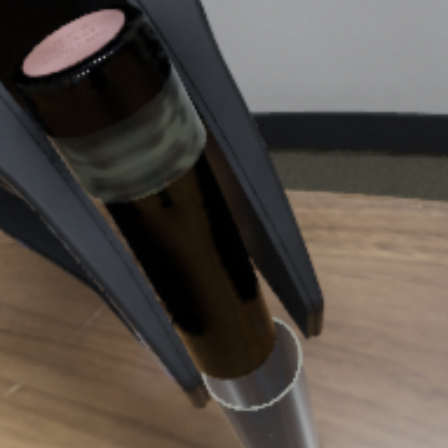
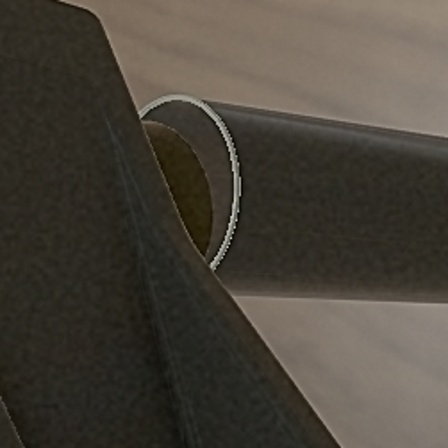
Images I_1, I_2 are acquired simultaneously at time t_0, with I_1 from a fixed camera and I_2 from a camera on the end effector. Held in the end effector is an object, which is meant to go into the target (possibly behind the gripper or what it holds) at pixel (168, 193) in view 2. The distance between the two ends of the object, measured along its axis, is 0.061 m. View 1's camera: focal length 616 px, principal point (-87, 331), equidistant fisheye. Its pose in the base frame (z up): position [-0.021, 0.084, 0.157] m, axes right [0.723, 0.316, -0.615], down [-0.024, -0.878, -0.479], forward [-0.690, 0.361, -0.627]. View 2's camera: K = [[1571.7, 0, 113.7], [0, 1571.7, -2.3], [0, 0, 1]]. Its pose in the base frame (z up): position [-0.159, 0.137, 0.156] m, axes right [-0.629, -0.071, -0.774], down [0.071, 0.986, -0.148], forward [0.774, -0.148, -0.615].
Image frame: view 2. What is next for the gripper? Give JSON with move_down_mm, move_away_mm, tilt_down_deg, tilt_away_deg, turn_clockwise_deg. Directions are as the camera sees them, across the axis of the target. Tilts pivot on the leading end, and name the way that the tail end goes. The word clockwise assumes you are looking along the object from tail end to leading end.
{"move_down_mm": -1.3, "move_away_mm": 2.5, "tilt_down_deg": -9, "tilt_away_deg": 4, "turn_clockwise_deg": 0}
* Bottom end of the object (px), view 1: (234, 343)
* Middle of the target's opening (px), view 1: (250, 360)
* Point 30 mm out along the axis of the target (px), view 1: (208, 264)
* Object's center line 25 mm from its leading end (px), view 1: (187, 243)
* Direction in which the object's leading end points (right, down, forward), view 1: [0.61, 0.61, 0.51]
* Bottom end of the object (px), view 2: (153, 206)
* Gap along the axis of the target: 4 mm
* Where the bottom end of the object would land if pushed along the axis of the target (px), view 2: (184, 209)
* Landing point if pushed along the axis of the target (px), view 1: (238, 353)

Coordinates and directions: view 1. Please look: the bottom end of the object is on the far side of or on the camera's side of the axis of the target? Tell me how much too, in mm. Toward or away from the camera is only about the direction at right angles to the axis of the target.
2 mm to the far side

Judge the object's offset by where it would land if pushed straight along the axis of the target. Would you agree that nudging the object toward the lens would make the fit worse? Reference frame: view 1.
No

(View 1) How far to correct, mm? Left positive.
-2 mm

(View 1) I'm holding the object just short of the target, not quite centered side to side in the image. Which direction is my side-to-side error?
Leftward.
